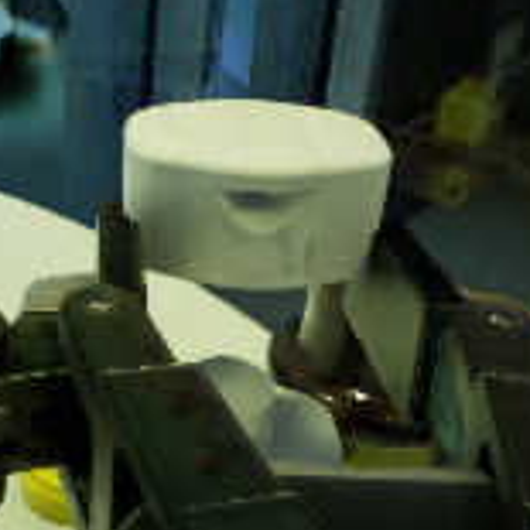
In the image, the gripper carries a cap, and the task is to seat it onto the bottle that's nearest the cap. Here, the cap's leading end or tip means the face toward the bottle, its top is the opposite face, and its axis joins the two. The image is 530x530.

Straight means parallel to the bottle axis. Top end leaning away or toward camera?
toward
